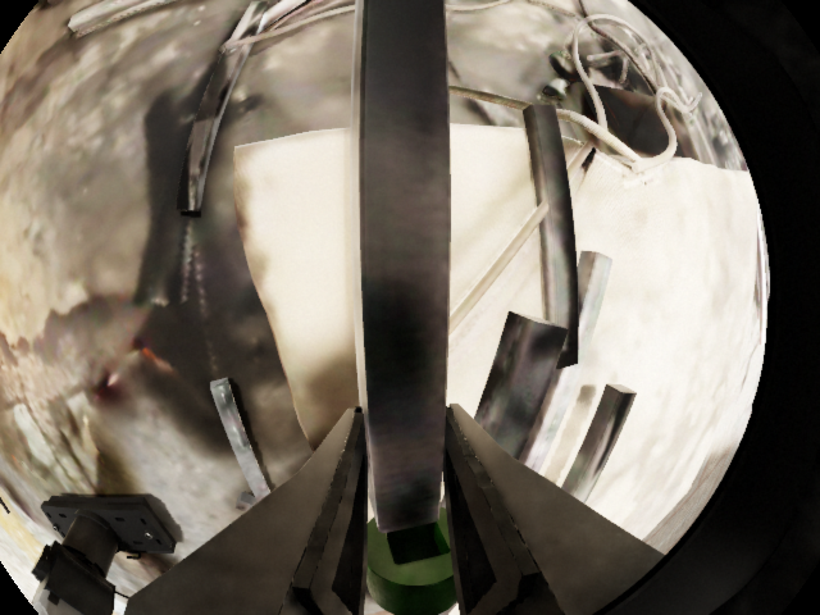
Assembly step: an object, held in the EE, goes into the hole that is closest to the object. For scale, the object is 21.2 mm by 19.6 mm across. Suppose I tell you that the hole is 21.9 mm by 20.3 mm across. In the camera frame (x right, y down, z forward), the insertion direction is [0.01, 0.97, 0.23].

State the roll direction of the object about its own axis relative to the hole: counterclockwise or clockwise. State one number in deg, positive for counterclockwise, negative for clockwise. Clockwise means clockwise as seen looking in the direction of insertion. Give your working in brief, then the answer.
Across its leading end, its midline runs from (373, 513) to (430, 502)
Matched to the hole, that would run from (373, 513) to (431, 502)
So it's rolled about 1° counterclockwise
So: +1

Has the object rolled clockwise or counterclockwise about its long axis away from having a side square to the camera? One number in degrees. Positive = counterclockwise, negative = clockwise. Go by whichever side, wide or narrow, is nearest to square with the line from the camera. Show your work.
Across its leading end, its midline runs from (373, 513) to (430, 502)
Square to the camera, that would run from (373, 508) to (432, 507)
So it's rolled about 14° counterclockwise
So: +14

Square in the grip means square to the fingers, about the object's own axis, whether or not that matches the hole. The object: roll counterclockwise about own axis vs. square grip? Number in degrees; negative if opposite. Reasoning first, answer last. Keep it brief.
Across its leading end, its midline runs from (373, 513) to (430, 502)
Square in the fingers, that would run from (373, 508) to (432, 506)
So it's rolled about 14° counterclockwise
So: +14

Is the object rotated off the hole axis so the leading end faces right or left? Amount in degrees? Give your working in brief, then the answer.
Leading end at (402, 508)
50 mm back along its center line: (399, 389)
If it were straight, that would be at (398, 387)
The difference has a component of 1.4 px right
At about 3.54 px/mm, that's 1.4 / 3.54 = 0.4 mm
Its rear end leans asin(0.4 / 50) = 0° that way
So: 0 degrees

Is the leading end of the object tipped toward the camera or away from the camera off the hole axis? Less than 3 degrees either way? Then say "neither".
neither

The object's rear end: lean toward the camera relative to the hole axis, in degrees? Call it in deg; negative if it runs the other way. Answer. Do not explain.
+1
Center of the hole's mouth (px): (416, 540)
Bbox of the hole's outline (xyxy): [383, 517, 451, 565]
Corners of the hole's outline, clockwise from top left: (383, 527), (434, 517), (451, 552), (395, 565)
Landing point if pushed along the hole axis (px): (404, 541)
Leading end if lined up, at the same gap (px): (416, 507)
